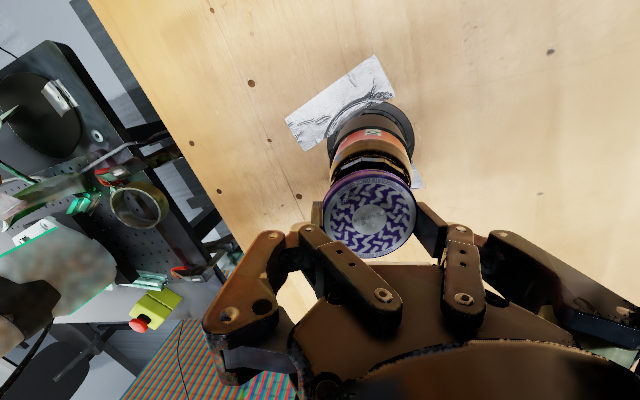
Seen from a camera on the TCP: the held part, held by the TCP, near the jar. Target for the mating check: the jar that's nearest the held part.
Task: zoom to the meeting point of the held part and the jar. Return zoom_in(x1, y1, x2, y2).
zoom_in(280, 80, 450, 250)
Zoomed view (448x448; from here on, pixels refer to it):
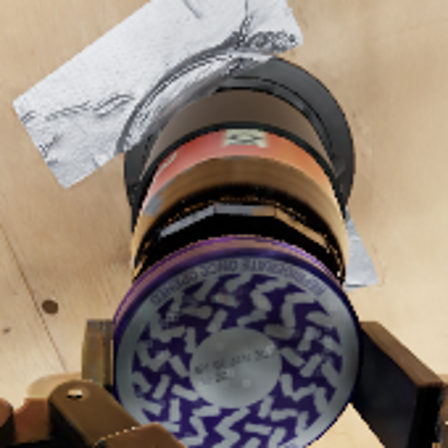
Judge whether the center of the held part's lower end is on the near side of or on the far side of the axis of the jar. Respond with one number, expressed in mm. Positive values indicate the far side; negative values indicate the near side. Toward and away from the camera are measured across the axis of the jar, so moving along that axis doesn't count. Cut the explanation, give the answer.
+5.7
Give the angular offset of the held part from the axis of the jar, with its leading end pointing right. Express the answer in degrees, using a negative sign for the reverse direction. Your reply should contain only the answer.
-11
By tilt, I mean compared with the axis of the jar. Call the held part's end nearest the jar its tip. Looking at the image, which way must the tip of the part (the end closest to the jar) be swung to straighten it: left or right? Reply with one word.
right
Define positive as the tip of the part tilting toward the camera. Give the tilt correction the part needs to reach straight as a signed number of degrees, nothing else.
5
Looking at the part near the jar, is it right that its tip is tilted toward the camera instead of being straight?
No
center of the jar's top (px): (234, 312)
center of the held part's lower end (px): (229, 353)
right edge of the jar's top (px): (347, 315)
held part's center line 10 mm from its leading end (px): (236, 372)
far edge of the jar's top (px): (231, 398)
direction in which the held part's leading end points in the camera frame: [0.01, -0.42, 0.91]
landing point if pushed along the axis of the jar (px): (230, 329)
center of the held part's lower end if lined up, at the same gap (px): (233, 336)
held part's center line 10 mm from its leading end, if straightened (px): (228, 375)
